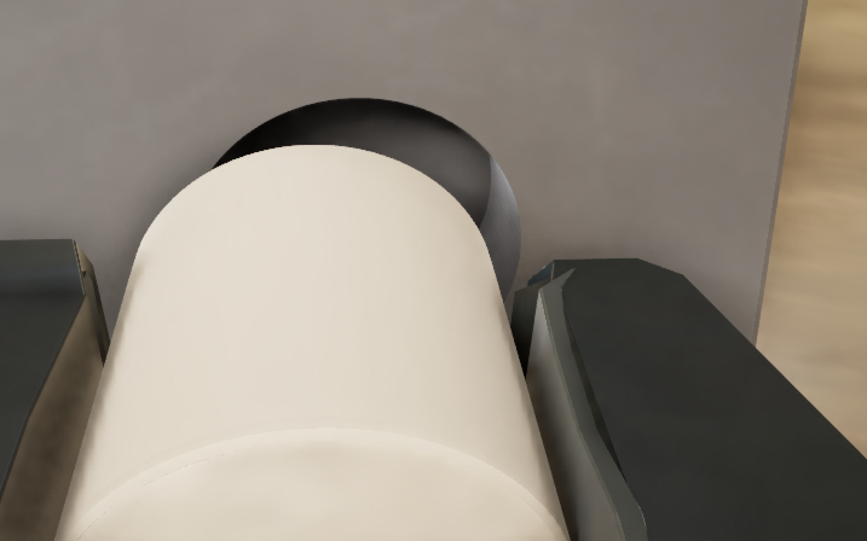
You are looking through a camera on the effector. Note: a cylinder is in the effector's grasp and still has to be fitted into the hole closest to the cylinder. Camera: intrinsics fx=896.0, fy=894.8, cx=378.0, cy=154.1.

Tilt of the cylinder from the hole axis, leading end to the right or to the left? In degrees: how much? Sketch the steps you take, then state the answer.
Leading end at [314, 297]
20 mm back along its center line: [314, 482]
If it were straight, that would be at [320, 463]
The difference has a component of 7.1 px to the left
At about 15.48 px/mm, that's 7.1 / 15.48 = 0.5 mm
Its rear end leans asin(0.5 / 20) = 1° that way, so its leading end points to the right
Final answer: 1° right
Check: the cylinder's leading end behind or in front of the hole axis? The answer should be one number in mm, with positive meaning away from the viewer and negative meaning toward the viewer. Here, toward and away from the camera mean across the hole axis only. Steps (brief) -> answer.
Leading end at [314, 297], hole at [355, 253]
Gap along the axis ≈ 11.5 mm
Pushed straight in, it lands at [312, 234]
Its miss has a component of 22.6 px toward the viewer
Scale that way ≈ 9.04 px/mm
Offset = 22.6 / 9.04 = 2.5 mm
Final answer: -2.5
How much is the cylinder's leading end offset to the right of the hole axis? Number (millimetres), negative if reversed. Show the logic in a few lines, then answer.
Leading end at [314, 297], hole at [355, 253]
Gap along the axis ≈ 11.5 mm
Pushed straight in, it lands at [312, 234]
Its miss has a component of 41.4 px to the left
Scale that way ≈ 10.28 px/mm
Offset = 41.4 / 10.28 = 4.0 mm
Final answer: -4.0
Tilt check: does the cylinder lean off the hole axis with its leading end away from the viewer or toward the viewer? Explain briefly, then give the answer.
If it were straight, the cylinder would be seen about 32° from end-on
It's seen about 37° from end-on
Its rear end leans 37 - 32 = 5° away from the viewer, so its leading end points toward the viewer
Final answer: toward
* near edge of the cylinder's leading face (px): [299, 138]
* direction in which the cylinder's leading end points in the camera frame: [-0.06, -0.46, 0.88]
